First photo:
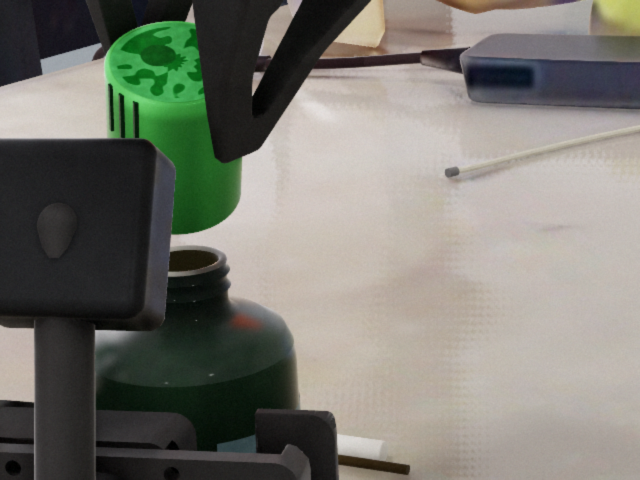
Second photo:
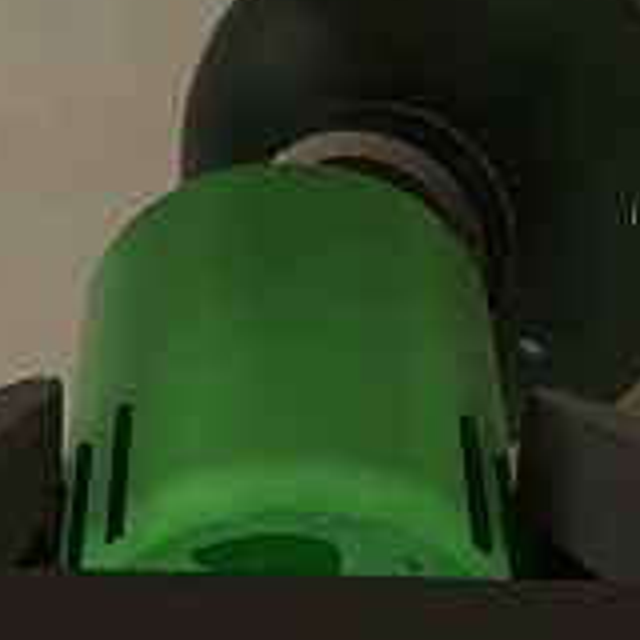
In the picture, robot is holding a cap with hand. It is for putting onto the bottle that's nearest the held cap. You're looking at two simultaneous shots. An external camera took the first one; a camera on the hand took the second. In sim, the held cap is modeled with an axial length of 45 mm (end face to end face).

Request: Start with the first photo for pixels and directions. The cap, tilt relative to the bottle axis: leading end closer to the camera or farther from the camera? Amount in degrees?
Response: 26° farther
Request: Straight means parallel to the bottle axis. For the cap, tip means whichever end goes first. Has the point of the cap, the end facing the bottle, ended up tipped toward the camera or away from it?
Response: Away from it
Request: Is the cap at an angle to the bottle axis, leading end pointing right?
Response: No
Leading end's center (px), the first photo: x=175, y=190
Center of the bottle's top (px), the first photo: x=182, y=258
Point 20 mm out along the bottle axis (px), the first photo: x=176, y=190
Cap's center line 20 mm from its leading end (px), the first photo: x=175, y=135
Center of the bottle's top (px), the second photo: x=356, y=260
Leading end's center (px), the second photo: x=285, y=333
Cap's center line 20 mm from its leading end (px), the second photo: x=287, y=474
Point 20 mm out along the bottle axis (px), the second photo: x=284, y=324
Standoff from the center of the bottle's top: 20.1 mm
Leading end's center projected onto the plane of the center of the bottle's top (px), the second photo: x=357, y=268
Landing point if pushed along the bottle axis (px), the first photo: x=180, y=259
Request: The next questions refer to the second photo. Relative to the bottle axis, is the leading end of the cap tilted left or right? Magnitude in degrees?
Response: 20° left
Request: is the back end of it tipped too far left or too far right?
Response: right
